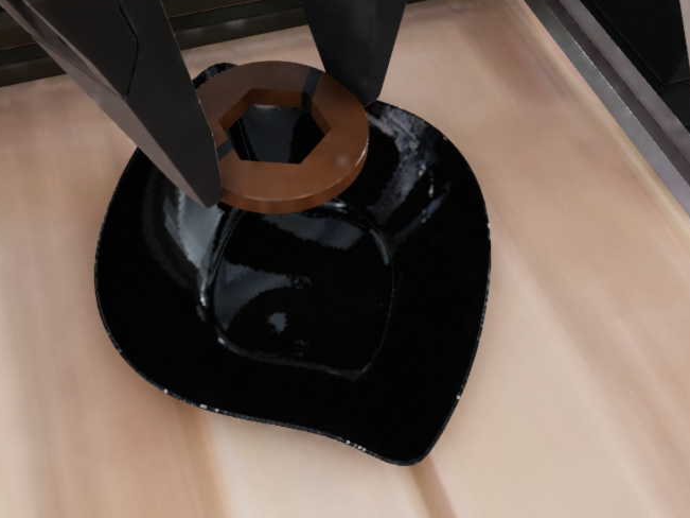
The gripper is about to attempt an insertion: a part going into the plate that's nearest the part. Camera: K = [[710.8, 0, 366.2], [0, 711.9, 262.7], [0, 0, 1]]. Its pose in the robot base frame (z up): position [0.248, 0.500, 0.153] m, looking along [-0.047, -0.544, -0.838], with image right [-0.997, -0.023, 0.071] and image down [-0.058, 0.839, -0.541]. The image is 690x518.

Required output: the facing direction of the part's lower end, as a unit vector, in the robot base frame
[0.01, 0.00, -1.00]

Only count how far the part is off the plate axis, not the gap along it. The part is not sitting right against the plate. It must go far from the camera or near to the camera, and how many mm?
Near to the camera, by 6 mm.

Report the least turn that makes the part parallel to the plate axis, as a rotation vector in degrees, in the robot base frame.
[0, 0, 0]

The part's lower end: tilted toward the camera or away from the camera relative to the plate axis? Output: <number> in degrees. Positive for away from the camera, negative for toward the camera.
0

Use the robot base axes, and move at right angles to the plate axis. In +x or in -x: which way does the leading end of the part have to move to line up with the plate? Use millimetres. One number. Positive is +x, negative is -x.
-5

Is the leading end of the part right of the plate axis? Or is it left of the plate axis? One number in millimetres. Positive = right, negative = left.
-4

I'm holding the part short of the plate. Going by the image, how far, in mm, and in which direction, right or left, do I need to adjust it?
4 mm, right

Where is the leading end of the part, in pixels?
(275, 141)

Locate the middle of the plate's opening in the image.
(299, 230)

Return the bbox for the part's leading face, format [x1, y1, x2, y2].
[182, 77, 367, 215]

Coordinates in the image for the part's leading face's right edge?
(367, 140)

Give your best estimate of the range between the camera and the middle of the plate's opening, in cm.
15.9 cm

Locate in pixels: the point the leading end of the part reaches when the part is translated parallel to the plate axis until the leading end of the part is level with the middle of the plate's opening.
(279, 207)
